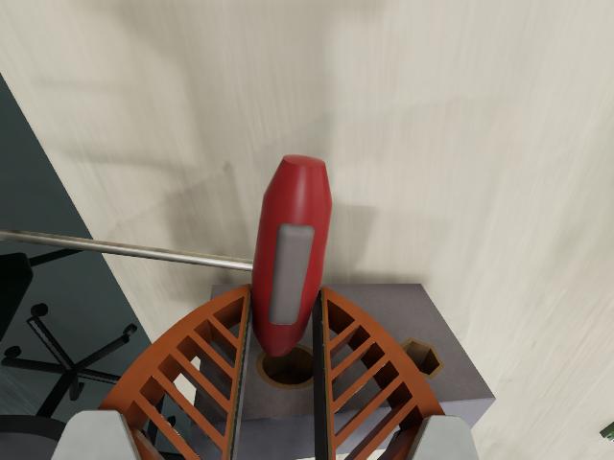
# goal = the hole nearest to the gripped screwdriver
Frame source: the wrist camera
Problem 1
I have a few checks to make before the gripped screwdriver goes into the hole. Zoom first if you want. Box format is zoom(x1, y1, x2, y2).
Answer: zoom(130, 110, 420, 400)
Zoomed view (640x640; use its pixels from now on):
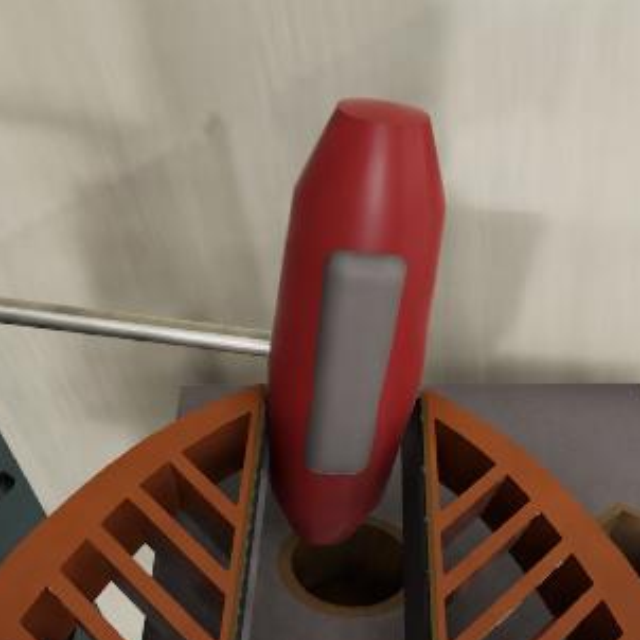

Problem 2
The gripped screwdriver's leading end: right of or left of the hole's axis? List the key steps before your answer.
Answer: Leading end at (321, 527), hole at (351, 562)
Gap along the axis ≈ 11.9 mm
Pushed straight in, it lands at (317, 565)
Its miss has a component of 33.8 px left
Scale that way ≈ 4.93 px/mm
Offset = 33.8 / 4.93 = 6.9 mm
Answer: left

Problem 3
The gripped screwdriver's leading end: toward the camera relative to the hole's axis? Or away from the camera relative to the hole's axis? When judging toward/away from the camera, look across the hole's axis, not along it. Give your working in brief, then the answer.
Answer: Leading end at (321, 527), hole at (351, 562)
Gap along the axis ≈ 11.9 mm
Pushed straight in, it lands at (317, 565)
Its miss has a component of 7.6 px toward the camera
Scale that way ≈ 4.49 px/mm
Offset = 7.6 / 4.49 = 1.7 mm
Answer: toward

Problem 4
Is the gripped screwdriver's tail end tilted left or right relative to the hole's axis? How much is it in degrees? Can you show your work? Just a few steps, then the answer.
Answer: Leading end at (321, 527)
50 mm back along its center line: (352, 323)
If it were straight, that would be at (346, 322)
The difference has a component of 6.4 px right
At about 6.54 px/mm, that's 6.4 / 6.54 = 1.0 mm
Its tail end leans asin(1.0 / 50) = 1° that way, so its leading end points left
Answer: right, 1°

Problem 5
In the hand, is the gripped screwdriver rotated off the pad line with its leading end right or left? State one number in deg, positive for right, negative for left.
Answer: -2
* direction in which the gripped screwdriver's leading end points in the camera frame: [-0.15, 0.83, 0.53]
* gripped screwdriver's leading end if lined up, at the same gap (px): (357, 525)
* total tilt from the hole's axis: 1°
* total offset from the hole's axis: 7.1 mm
